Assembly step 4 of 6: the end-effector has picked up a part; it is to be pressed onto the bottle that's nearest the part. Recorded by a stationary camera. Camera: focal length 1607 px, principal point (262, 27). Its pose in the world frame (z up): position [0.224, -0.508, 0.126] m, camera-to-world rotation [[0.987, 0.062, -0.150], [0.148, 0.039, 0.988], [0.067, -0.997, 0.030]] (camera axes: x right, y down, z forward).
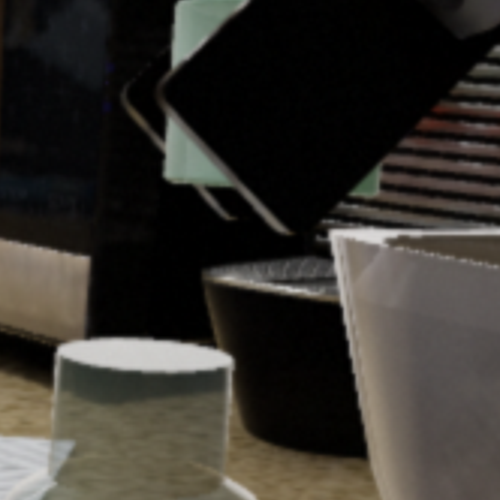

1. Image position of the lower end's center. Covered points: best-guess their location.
(271, 189)

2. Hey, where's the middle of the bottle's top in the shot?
(145, 354)

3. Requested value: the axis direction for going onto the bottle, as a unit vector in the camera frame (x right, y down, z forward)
[-0.07, 1.00, -0.03]

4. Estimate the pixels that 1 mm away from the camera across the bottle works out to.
1.7

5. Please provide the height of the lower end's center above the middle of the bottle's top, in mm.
18

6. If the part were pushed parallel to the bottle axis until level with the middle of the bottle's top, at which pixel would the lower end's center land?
(260, 349)

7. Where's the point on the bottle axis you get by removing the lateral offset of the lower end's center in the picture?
(156, 186)

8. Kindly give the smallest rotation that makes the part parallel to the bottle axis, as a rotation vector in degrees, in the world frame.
[5, 0, 0]

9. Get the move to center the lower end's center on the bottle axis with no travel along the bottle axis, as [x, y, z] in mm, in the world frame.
[-11.1, -10.0, 0.0]

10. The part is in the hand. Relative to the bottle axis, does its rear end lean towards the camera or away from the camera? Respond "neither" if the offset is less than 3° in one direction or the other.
away

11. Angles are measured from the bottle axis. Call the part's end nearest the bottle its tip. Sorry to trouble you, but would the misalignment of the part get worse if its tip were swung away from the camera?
No

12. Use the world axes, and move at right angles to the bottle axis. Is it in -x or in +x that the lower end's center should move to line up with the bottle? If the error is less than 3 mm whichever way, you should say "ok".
-x

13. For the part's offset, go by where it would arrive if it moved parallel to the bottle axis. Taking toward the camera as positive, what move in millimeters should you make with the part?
8 mm

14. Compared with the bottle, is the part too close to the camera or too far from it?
Too far

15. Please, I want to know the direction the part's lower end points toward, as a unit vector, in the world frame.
[0.01, -0.08, -1.00]
